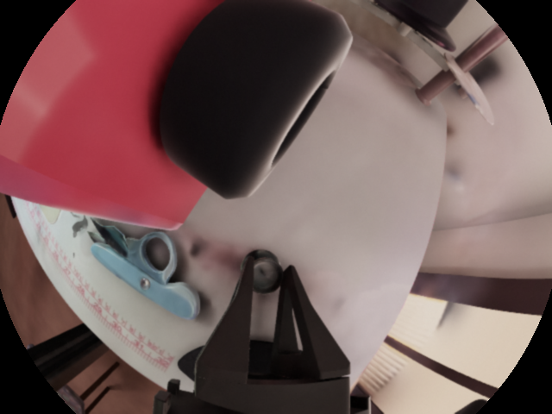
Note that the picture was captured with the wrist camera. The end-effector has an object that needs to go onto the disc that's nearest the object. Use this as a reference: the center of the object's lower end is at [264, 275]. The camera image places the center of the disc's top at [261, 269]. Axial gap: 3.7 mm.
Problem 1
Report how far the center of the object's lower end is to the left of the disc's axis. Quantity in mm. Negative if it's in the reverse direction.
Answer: -2

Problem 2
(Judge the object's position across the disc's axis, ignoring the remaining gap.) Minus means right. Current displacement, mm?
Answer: -2 mm

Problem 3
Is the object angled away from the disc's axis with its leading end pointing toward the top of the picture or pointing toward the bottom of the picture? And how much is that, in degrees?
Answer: Unclear from this view: somewhere between 25° up and 12° down. I'd look again from closer, or from another side.

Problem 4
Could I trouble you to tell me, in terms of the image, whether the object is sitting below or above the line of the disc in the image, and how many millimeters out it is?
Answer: Below, 4 mm
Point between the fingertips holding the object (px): [269, 264]
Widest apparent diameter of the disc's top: 40 px
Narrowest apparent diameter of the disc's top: 39 px
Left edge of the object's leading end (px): [245, 276]
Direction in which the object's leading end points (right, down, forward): [-0.25, 0.09, 0.96]
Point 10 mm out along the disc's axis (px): [262, 271]
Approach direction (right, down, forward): [-0.16, 0.16, 0.97]
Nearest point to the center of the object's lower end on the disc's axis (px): [261, 270]
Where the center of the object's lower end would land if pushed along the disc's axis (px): [264, 274]
